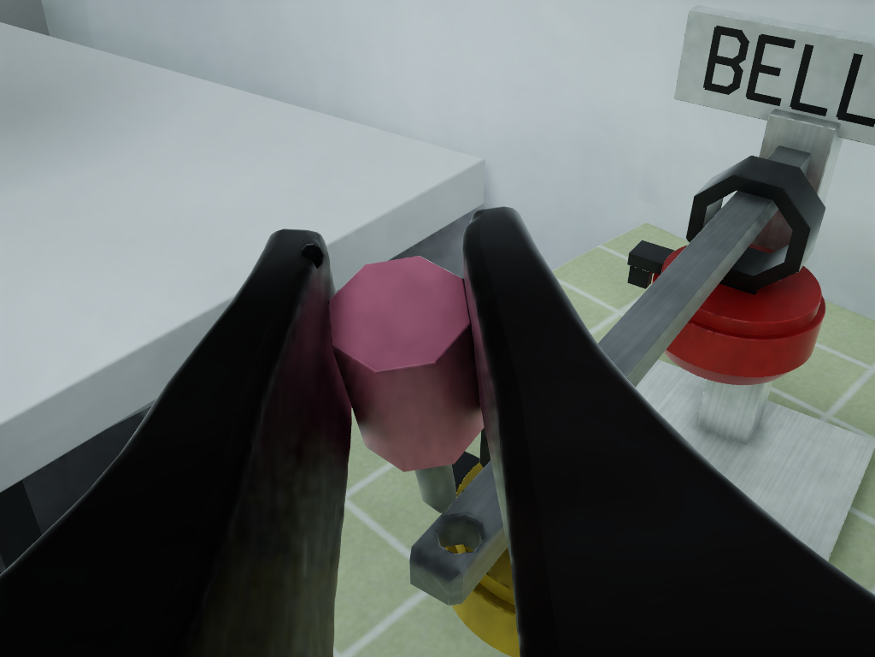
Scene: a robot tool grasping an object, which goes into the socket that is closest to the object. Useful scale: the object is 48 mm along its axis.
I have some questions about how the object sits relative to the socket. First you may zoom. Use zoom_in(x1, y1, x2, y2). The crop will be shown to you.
zoom_in(300, 310, 570, 580)
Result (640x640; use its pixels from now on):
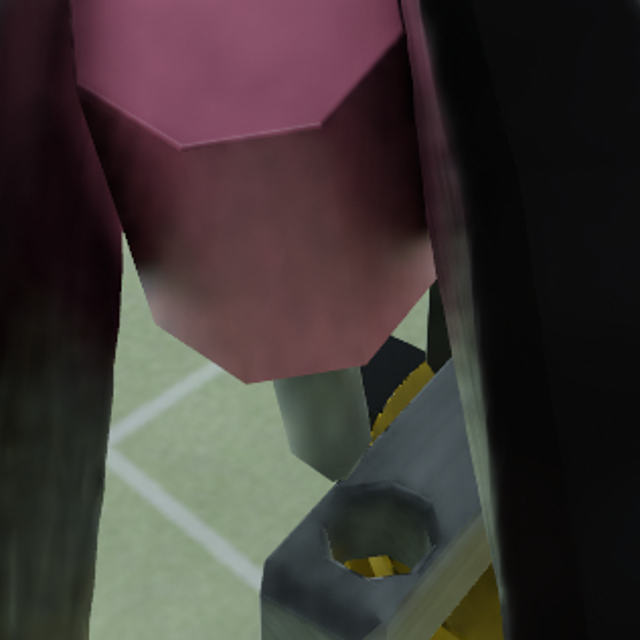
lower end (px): [337, 467]
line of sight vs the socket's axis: 42 deg
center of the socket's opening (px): [378, 529]
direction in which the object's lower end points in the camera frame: [0.10, 0.60, 0.80]
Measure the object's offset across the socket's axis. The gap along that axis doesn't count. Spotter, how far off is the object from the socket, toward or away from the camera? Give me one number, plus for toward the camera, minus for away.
-3 mm
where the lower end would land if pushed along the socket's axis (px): [337, 491]
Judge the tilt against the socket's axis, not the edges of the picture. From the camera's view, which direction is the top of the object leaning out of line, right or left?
Left
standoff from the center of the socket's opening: 2 mm
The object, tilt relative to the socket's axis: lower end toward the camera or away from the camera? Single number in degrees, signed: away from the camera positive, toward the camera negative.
+18
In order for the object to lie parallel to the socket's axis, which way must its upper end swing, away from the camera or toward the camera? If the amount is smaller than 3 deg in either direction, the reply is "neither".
away
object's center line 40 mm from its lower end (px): [256, 103]
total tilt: 19 deg
